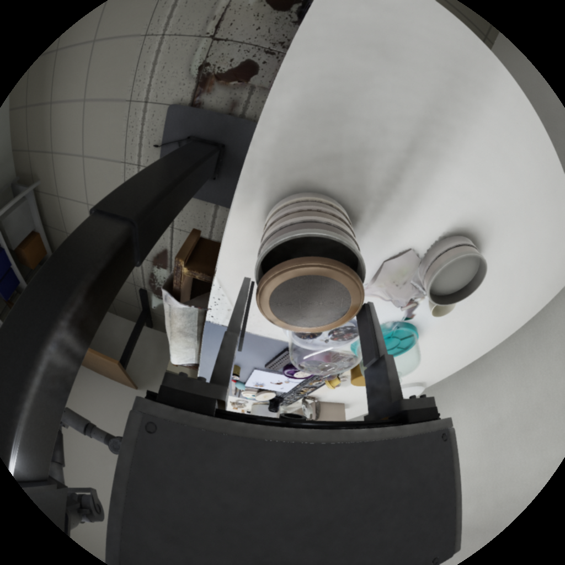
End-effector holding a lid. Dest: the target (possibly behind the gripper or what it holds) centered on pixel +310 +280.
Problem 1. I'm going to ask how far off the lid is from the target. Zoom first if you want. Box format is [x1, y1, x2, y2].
[180, 200, 400, 420]
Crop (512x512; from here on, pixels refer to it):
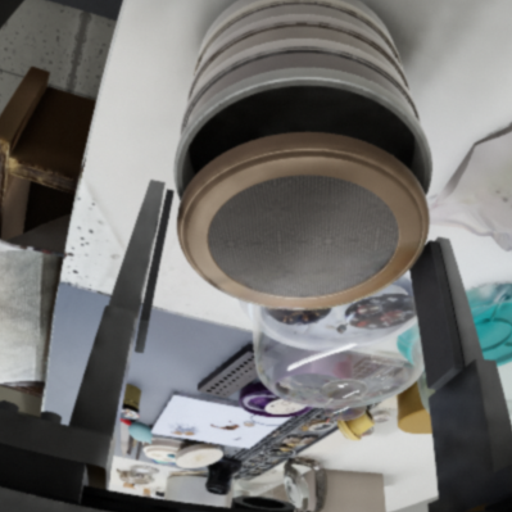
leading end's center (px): [303, 230]
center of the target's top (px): [303, 187]
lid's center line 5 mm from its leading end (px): [303, 243]
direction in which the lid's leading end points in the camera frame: [0.05, -0.71, 0.70]
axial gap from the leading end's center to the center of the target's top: 0.9 mm
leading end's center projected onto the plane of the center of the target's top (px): [303, 227]
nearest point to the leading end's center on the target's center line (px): [304, 190]
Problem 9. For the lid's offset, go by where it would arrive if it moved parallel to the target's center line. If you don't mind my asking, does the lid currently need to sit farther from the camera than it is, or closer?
closer
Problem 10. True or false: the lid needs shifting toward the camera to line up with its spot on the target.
True
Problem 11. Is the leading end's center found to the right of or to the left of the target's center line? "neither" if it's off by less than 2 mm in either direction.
neither
